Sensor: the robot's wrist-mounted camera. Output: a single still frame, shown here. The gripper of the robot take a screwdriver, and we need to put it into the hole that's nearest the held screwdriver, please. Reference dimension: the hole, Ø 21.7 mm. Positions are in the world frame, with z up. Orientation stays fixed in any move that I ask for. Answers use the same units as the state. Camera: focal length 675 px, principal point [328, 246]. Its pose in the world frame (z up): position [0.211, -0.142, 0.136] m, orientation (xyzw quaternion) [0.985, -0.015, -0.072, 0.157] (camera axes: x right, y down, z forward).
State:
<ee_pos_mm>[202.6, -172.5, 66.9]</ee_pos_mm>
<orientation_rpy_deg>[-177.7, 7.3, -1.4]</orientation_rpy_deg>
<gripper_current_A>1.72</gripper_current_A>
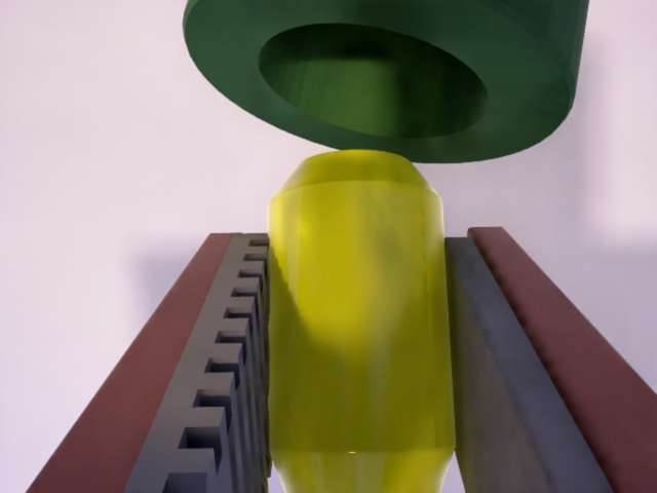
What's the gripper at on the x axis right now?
202.6 mm
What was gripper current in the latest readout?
1.72 A
